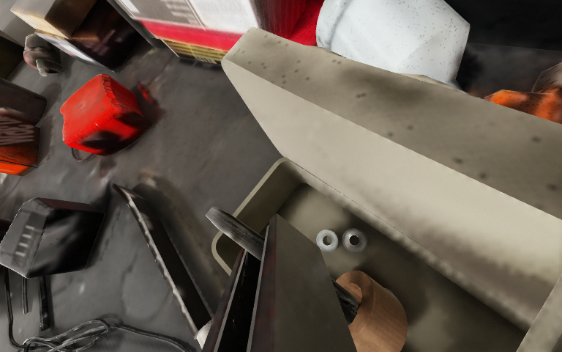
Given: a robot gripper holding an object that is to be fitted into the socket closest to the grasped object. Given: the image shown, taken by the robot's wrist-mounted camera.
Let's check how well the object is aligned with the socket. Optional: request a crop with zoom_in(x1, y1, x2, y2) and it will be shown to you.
zoom_in(300, 242, 410, 352)
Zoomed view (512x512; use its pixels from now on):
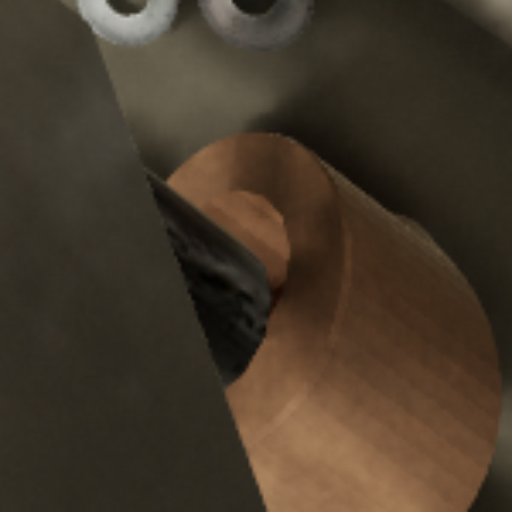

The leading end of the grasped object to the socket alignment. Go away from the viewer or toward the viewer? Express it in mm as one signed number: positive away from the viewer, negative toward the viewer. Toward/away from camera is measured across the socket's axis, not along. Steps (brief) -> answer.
Leading end at (209, 317), socket at (219, 273)
Gap along the axis ≈ 8.1 mm
Pushed straight in, it lands at (278, 367)
Its miss has a component of 94.6 px toward the viewer
Scale that way ≈ 8.36 px/mm
Offset = 94.6 / 8.36 = 11.3 mm
Answer: +11.3

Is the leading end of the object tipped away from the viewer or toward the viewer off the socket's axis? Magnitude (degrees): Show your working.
If it were straight, the object would be seen about 51° from end-on
It's seen about 51° from end-on
Its rear end leans 51 - 51 = 0°
Answer: 0°

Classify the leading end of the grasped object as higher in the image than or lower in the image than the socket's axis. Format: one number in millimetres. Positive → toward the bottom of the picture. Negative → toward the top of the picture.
+3.6

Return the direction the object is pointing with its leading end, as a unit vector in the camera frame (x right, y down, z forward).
[0.77, 0.62, 0.12]
